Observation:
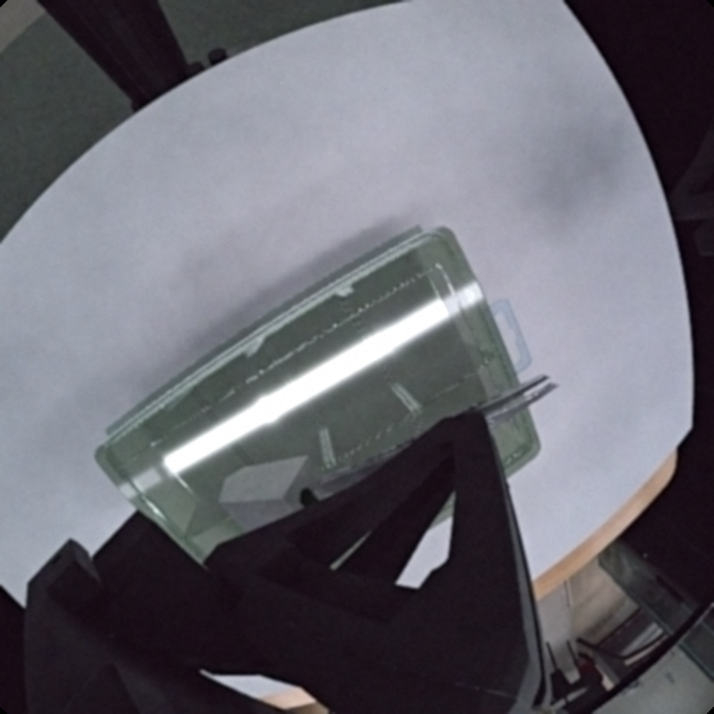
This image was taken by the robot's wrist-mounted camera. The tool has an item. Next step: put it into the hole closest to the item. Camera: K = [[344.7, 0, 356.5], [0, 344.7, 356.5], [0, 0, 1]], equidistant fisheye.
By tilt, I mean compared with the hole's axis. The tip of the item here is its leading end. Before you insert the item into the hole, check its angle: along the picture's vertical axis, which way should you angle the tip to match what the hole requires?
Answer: Up

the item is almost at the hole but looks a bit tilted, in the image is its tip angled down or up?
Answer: its tip is angled down.

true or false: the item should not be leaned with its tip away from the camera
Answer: false

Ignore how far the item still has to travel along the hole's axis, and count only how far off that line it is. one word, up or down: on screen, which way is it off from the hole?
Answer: up

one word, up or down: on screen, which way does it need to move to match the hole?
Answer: down

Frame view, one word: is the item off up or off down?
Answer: up
